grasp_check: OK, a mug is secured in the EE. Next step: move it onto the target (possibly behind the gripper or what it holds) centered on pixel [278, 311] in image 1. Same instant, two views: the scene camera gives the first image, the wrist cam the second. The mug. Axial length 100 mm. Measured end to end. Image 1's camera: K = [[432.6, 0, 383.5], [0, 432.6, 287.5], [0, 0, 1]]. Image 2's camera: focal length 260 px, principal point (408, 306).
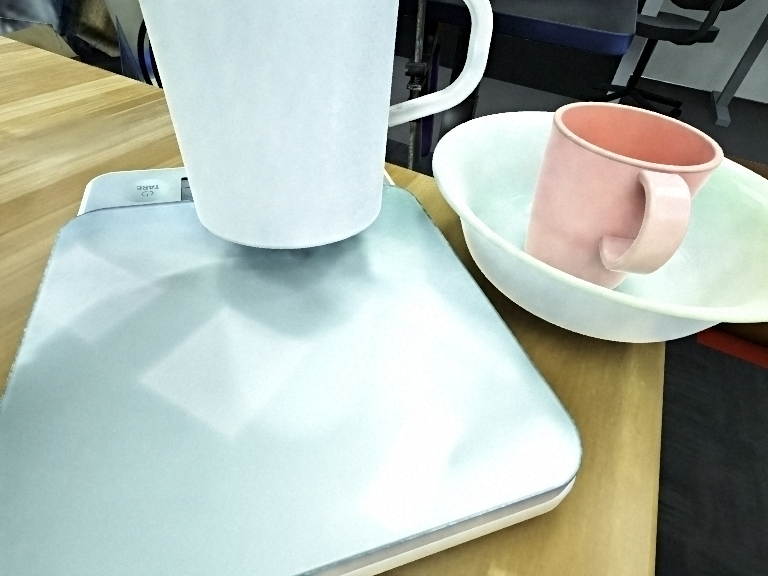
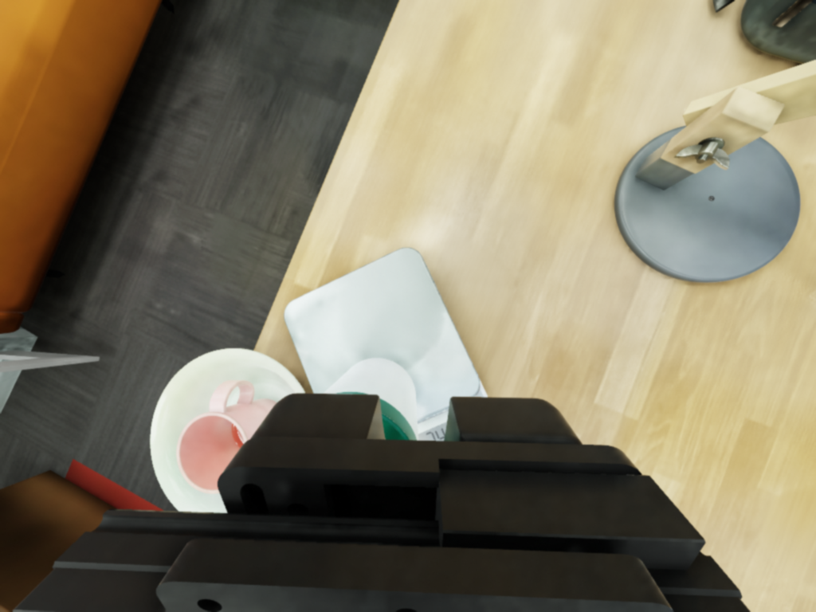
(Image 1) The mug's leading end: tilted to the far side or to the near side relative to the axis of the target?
Near side
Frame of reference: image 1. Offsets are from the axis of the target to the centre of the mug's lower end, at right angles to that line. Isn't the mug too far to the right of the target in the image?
Yes
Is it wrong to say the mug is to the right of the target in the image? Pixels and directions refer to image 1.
No
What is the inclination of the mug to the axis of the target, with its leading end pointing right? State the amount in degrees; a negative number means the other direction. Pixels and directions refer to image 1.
1
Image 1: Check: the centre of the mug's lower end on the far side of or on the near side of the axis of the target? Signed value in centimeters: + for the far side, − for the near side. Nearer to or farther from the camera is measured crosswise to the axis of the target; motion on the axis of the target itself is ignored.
3.8
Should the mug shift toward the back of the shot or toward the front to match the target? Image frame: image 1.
Toward the front
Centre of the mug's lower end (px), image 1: (292, 207)
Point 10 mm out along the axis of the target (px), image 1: (276, 289)
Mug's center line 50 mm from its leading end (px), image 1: (279, 56)
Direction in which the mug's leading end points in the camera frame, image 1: [-0.04, 0.82, 0.57]
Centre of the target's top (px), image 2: (377, 347)
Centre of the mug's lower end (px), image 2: (377, 394)
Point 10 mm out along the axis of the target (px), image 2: (374, 349)
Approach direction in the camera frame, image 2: [0.10, 0.06, 0.99]
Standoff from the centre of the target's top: 1.6 cm
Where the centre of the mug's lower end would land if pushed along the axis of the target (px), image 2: (381, 390)
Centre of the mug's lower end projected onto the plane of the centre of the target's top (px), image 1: (294, 241)
